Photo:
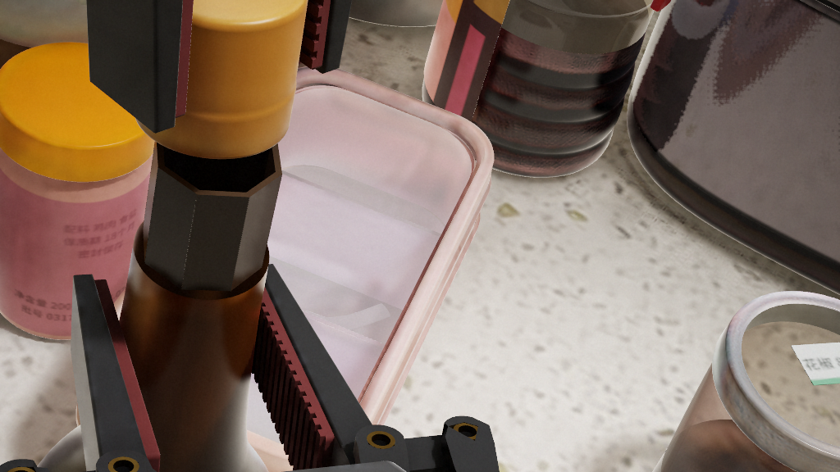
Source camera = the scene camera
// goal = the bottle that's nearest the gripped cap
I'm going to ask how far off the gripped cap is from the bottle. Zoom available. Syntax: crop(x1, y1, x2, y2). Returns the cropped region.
crop(60, 0, 400, 340)
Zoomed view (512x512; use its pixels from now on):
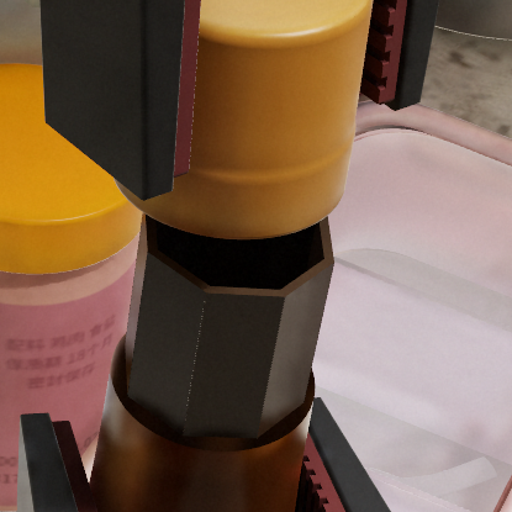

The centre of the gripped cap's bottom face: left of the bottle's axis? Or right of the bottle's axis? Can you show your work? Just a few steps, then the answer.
Lower end at (229, 173), bottle at (239, 229)
Gap along the axis ≈ 7.4 mm
Pushed straight on, it lands at (222, 212)
Its miss has a component of 19.2 px left
Scale that way ≈ 7.08 px/mm
Offset = 19.2 / 7.08 = 2.7 mm
=> left

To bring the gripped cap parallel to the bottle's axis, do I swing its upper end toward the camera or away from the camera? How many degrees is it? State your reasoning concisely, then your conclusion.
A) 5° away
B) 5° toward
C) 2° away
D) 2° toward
If it were straight, the gripped cap would be seen about 51° from end-on
It's seen about 56° from end-on
Its upper end leans 56 - 51 = 5° away from the camera, so its lower end points toward the camera
=> B

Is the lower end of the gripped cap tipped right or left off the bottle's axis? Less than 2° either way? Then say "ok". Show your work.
Lower end at (229, 173)
20 mm back along its center line: (240, 50)
If it were straight, that would be at (247, 59)
The difference has a component of 8.7 px left
At about 7.48 px/mm, that's 8.7 / 7.48 = 1.2 mm
Its upper end leans asin(1.2 / 20) = 3° that way, so its lower end points right
=> right

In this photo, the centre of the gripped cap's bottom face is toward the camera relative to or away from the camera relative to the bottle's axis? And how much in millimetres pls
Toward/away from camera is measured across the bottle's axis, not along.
away, 3.1 mm
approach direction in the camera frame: [-0.22, 0.71, 0.67]
